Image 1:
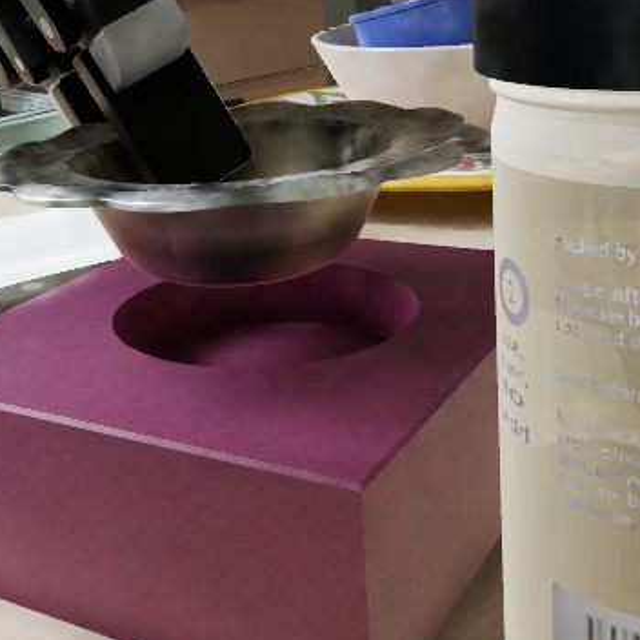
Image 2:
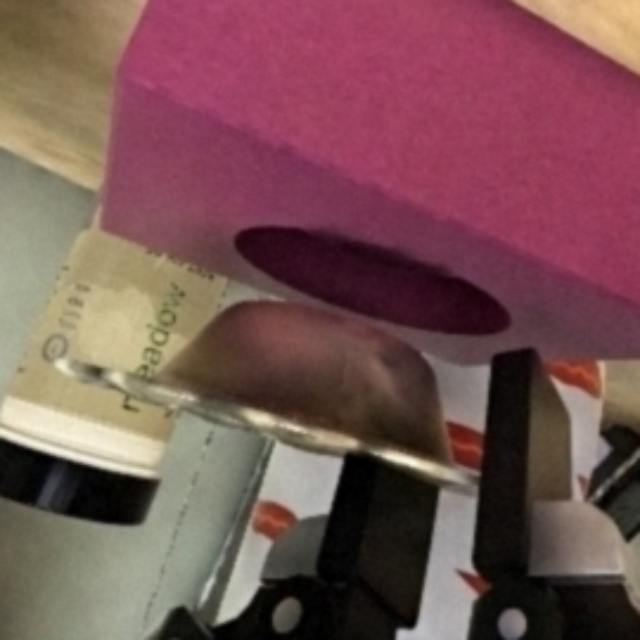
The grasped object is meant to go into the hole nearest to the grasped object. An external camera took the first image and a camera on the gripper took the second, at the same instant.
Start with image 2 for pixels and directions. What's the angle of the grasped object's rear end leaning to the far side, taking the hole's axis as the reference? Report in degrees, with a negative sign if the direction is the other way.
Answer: -1
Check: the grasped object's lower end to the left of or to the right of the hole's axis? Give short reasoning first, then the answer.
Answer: Leading end at [332, 329], hole at [369, 287]
Gap along the axis ≈ 11.5 mm
Pushed straight in, it lands at [349, 277]
Its miss has a component of 22.4 px left
Scale that way ≈ 4.71 px/mm
Offset = 22.4 / 4.71 = 4.8 mm
Answer: left
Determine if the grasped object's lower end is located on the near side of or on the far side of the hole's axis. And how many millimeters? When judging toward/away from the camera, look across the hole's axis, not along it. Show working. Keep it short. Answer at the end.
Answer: Image 2: leading end at [332, 329], hole at [369, 287]
Image 1: leading end at [241, 260], hole at [264, 307]
Let g be the gap along the axis, d the offset away from image 2's camera, and s the offset to the right in image 2
s ≈ -4.8 mm
In image 2 it looks 10.5 mm out along the axis: 0.97 g + 0.24 d = 10.5
In image 1 it looks -3.8 mm across the axis (right is positive): 0.97 d + 0.23 s = -3.8
Solving: g = 11.5 mm, d = -2.8 mm
Answer: 2.8 mm to the near side
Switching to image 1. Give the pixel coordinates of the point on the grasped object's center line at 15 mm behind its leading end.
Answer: [235, 184]
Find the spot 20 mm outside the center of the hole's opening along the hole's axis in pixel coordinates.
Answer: [257, 211]
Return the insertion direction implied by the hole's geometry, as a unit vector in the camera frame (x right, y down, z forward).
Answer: [0.08, 0.96, 0.27]
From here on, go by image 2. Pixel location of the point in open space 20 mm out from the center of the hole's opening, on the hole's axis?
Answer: [342, 377]
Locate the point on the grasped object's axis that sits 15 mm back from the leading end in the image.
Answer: [311, 400]
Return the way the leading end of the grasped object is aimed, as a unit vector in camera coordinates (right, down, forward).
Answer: [0.27, -0.92, 0.29]
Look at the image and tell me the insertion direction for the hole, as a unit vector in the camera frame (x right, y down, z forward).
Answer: [0.28, -0.92, 0.28]
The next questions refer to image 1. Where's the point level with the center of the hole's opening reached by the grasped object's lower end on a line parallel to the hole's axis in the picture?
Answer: [245, 315]
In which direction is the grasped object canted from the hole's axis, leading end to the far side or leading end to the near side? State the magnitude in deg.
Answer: 1° to the near side
